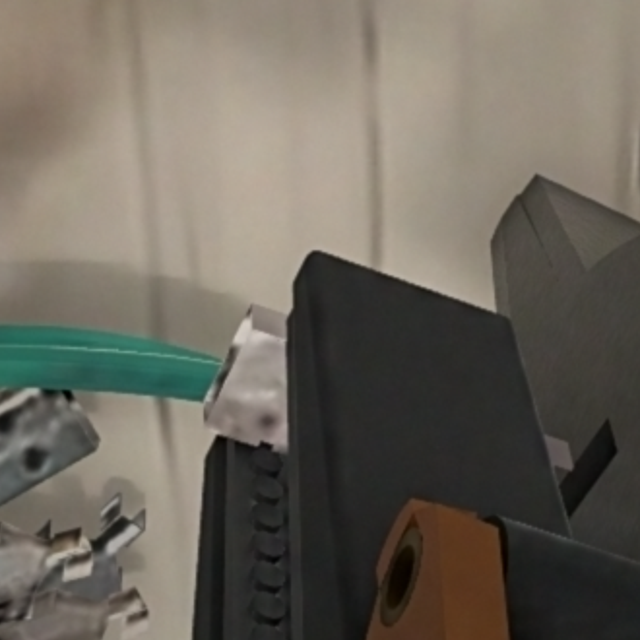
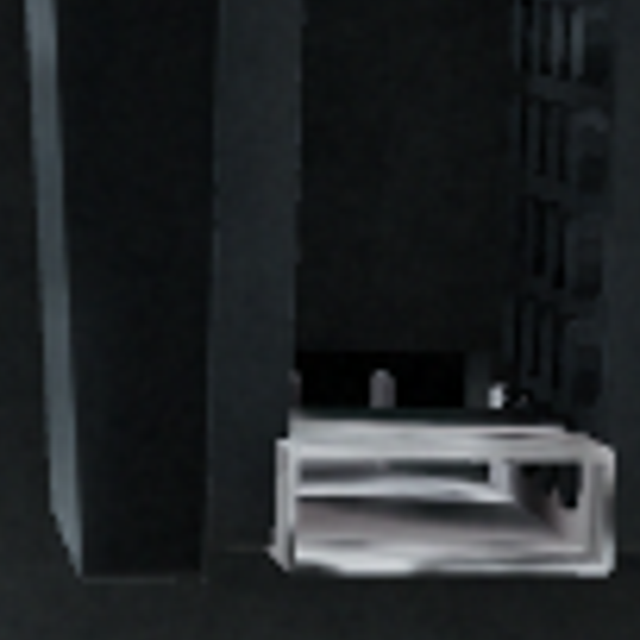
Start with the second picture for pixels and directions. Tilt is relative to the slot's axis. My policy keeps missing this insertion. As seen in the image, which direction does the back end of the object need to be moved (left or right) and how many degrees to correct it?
Left, 6.0 degrees
